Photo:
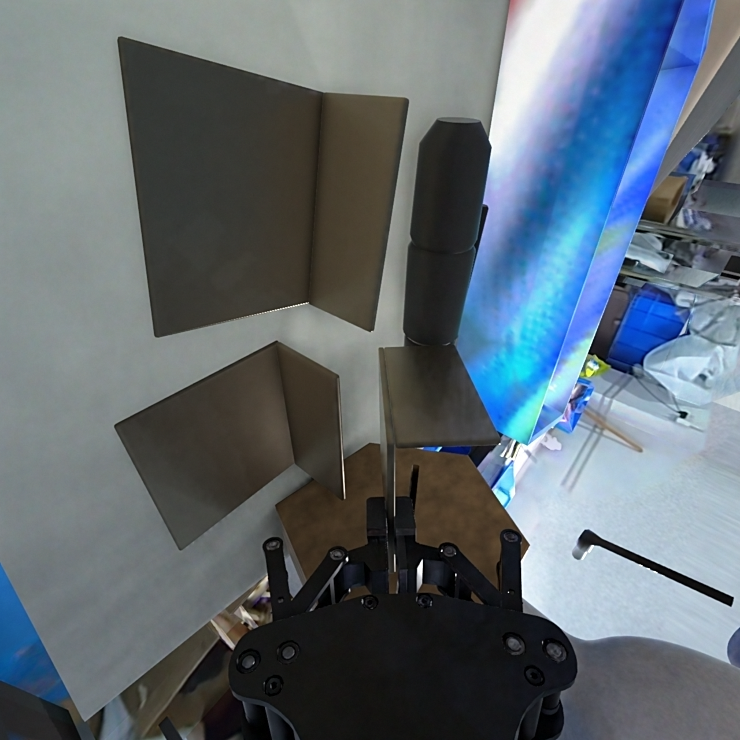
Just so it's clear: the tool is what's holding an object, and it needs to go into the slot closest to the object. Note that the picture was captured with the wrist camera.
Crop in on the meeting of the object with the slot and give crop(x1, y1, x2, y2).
crop(250, 330, 570, 650)
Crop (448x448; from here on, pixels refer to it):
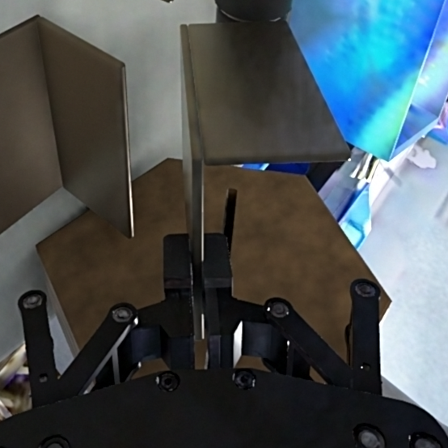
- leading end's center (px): (191, 242)
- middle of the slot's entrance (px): (222, 273)
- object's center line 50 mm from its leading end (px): (189, 130)
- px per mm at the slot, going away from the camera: 2.4
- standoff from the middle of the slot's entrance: 16.6 mm
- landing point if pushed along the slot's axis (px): (191, 267)
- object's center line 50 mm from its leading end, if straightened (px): (192, 150)
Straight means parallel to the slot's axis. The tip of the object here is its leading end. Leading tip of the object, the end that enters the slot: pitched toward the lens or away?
Toward the lens
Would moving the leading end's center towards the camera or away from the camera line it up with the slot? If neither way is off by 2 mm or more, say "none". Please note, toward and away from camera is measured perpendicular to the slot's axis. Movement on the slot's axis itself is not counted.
none
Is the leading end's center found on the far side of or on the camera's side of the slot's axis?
far side
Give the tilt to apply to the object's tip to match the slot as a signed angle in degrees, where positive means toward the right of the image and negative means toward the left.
-2°
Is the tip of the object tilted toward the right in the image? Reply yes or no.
yes
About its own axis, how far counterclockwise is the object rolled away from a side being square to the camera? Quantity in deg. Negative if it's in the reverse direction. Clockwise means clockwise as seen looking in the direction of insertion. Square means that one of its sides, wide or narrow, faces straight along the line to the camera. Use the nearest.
3
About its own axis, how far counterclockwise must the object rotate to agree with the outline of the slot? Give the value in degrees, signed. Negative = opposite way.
-12
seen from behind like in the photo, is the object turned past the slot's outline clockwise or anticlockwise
anticlockwise
